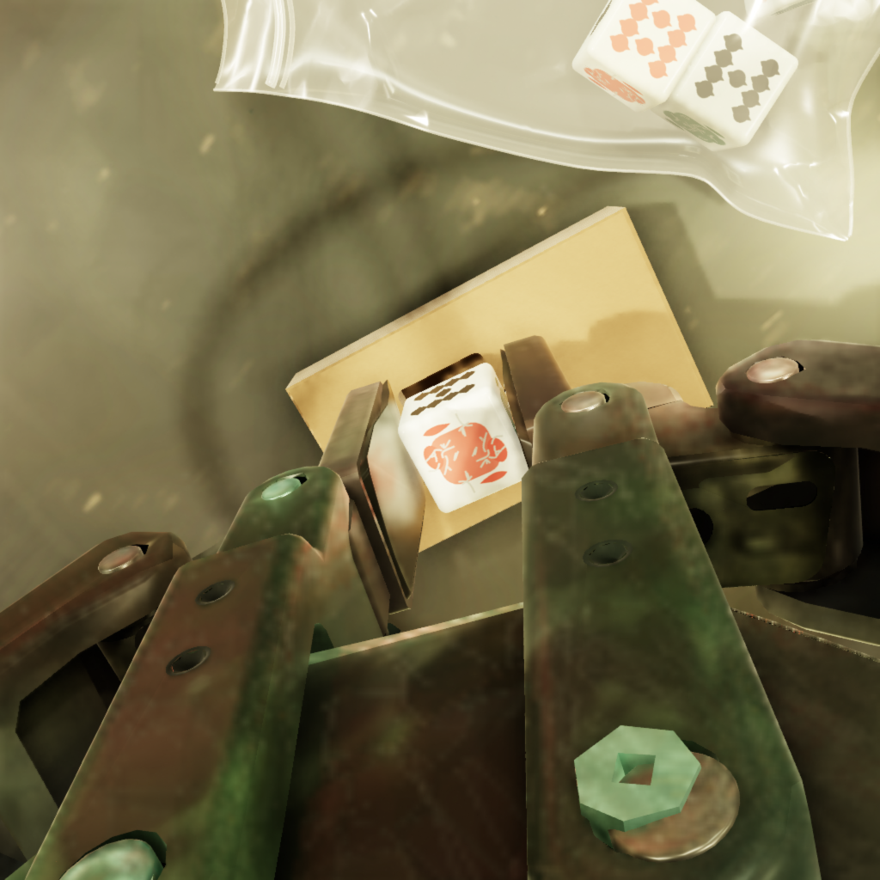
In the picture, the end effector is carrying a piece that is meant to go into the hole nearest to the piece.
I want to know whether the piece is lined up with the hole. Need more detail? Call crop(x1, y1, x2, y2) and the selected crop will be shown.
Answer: crop(330, 280, 620, 570)
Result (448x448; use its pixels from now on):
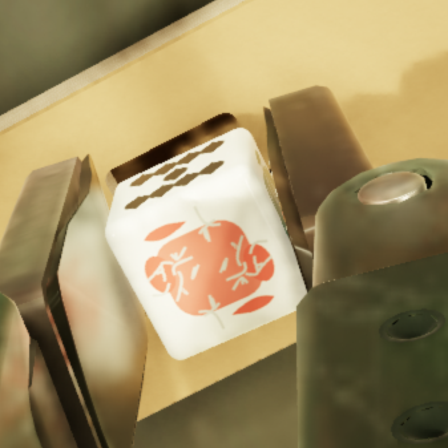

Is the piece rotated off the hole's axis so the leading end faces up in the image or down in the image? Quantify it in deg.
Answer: Up, 4 degrees

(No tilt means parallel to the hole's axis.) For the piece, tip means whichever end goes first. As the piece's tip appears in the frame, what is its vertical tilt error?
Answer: Tip tilted up

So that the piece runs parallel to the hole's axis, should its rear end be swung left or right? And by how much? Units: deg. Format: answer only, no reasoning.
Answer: Right, 3 degrees

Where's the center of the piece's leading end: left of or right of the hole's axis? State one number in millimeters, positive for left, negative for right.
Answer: -0.5

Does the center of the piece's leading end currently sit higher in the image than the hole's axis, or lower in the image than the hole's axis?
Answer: Higher

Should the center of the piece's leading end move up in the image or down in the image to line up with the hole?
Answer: Down

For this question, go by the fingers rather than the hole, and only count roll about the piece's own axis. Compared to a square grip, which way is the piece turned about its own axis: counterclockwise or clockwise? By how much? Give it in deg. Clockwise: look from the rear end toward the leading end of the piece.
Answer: Counterclockwise, 10 degrees

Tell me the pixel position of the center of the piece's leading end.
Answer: (211, 216)

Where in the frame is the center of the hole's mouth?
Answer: (199, 204)

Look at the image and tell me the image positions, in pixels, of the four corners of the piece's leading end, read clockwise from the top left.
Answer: (111, 183), (245, 119), (309, 248), (179, 308)

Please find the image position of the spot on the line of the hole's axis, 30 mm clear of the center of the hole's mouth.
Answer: (214, 281)

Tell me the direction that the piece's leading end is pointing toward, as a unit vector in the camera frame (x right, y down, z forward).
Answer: [0.02, -0.34, 0.94]

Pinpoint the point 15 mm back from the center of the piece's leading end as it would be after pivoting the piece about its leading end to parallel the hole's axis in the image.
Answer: (220, 256)
